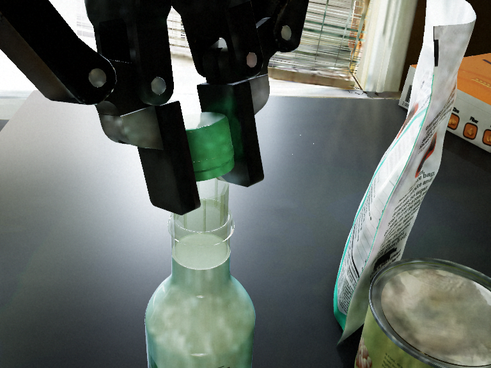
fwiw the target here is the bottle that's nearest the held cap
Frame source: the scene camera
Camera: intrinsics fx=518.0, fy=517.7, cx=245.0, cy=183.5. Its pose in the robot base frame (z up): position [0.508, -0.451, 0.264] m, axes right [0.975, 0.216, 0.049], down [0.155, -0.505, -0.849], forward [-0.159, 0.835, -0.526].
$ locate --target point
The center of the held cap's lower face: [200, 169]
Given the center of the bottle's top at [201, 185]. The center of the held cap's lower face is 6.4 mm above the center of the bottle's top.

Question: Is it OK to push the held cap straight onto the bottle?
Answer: No. Tilt the held cap's tail end 10° right and 11° towards the camera, pivoting on its bottom. Then slide it straight on.
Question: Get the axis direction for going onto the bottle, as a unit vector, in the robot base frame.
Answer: [0.00, 0.00, -1.00]
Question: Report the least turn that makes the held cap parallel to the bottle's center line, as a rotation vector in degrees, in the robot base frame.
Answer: [8, 12, 0]
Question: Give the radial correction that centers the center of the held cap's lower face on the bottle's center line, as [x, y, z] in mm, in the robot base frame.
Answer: [0.4, -0.5, 0.0]
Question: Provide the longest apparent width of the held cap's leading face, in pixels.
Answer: 69
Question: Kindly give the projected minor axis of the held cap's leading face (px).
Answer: 23
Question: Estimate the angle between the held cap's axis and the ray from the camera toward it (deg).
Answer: 71
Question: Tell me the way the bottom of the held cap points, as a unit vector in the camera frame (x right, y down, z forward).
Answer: [0.13, 0.92, 0.37]
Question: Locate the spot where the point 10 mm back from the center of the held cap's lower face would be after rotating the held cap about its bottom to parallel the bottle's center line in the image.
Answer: [200, 145]
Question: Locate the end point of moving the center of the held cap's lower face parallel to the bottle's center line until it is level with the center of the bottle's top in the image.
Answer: [200, 184]
